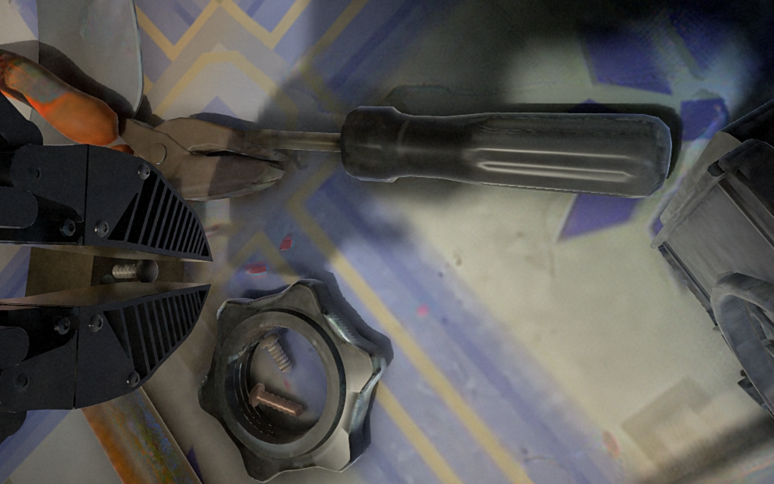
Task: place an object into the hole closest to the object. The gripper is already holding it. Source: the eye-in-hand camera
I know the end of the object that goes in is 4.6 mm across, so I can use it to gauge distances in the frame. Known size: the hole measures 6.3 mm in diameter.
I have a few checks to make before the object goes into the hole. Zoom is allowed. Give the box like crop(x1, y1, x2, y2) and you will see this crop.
crop(80, 220, 180, 320)
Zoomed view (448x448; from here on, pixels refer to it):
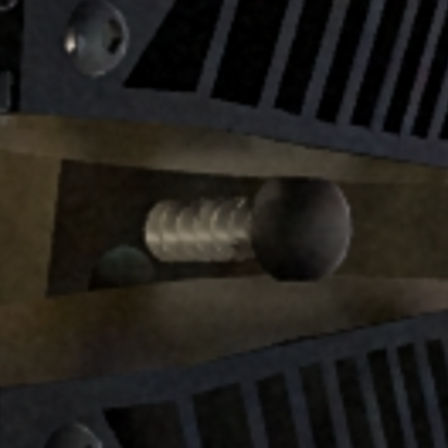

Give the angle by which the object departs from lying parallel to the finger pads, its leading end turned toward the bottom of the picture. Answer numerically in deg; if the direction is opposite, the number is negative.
4

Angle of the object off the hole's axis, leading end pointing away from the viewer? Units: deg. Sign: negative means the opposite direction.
0

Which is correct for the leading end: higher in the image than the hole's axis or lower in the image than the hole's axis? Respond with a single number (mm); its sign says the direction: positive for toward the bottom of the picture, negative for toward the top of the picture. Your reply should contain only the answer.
-4.2
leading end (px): [149, 231]
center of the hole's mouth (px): [123, 289]
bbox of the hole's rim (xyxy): [88, 246, 157, 331]
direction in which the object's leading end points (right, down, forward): [-0.94, 0.04, 0.35]
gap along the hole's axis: 2.4 mm
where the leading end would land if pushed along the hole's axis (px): [124, 231]
